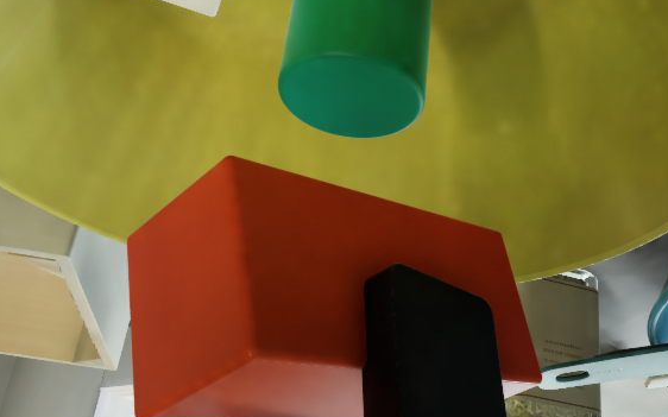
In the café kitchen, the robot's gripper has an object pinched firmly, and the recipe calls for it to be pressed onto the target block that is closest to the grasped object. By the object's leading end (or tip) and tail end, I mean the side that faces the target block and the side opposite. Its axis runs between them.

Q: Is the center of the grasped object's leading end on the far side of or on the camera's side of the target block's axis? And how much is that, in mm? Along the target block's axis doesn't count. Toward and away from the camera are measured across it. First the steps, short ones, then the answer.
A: Leading end at (327, 230), target block at (350, 100)
Gap along the axis ≈ 29.4 mm
Pushed straight on, it lands at (348, 89)
Its miss has a component of 10.7 px towards the camera
Scale that way ≈ 3.02 px/mm
Offset = 10.7 / 3.02 = 3.5 mm
So: 3.5 mm to the camera's side
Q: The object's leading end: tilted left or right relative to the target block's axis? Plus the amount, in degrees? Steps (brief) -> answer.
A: Leading end at (327, 230)
20 mm back along its center line: (346, 343)
If it were straight, that would be at (310, 344)
The difference has a component of 34.9 px right
At about 6.33 px/mm, that's 34.9 / 6.33 = 5.5 mm
Its tail end leans asin(5.5 / 20) = 16° that way, so its leading end points left
So: 16° left
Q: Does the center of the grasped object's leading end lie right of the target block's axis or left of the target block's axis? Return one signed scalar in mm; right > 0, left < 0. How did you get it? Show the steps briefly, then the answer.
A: Leading end at (327, 230), target block at (350, 100)
Gap along the axis ≈ 29.4 mm
Pushed straight on, it lands at (348, 89)
Its miss has a component of 3.0 px left
Scale that way ≈ 5.31 px/mm
Offset = 3.0 / 5.31 = 0.6 mm
So: -0.6
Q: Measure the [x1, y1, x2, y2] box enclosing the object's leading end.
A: [123, 147, 502, 286]
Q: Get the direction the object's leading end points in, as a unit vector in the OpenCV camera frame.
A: [-0.17, -0.86, 0.48]
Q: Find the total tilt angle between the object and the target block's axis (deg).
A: 16
